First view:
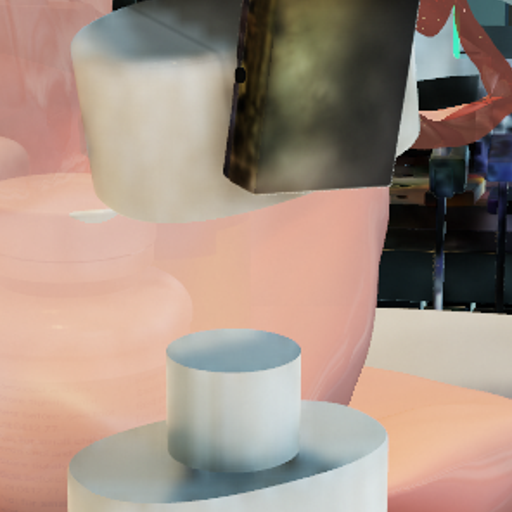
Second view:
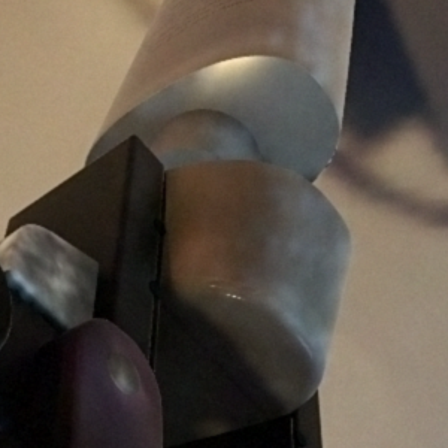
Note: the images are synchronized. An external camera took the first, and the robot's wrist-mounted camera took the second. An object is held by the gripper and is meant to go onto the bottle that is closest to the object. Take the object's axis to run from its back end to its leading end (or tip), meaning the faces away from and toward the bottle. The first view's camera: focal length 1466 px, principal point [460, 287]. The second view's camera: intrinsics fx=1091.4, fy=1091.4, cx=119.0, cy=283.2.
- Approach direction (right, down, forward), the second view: [0.20, -0.56, 0.80]
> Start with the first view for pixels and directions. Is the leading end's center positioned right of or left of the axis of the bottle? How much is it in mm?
Right, 3.6 mm
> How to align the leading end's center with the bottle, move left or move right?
Left
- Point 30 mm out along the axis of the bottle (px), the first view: [235, 130]
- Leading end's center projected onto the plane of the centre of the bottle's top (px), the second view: [213, 168]
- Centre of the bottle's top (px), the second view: [192, 201]
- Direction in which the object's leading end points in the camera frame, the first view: [0.04, 0.87, 0.49]
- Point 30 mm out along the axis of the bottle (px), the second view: [158, 314]
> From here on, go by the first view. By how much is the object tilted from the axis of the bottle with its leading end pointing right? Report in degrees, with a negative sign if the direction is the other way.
6.6
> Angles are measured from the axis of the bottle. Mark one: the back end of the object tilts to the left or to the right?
left
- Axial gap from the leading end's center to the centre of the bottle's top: 25.3 mm
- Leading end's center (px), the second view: [187, 259]
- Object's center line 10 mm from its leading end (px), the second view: [167, 314]
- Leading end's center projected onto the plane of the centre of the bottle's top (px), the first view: [260, 335]
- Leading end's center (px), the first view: [262, 157]
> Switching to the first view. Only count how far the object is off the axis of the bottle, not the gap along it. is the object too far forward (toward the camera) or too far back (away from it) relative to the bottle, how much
too far back, 5.7 mm
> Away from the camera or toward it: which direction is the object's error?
Away from the camera.
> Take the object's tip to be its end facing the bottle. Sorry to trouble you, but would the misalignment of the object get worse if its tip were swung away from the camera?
Yes
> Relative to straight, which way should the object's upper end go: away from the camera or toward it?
Its upper end should go away from the camera.
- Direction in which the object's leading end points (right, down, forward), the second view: [0.29, -0.71, 0.64]
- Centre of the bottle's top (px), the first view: [233, 349]
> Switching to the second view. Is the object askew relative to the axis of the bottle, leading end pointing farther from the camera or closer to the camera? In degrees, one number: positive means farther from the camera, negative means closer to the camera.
-13.4
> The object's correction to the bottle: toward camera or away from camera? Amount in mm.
Away from camera, 6.6 mm.
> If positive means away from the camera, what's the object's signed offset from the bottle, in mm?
-6.6 mm
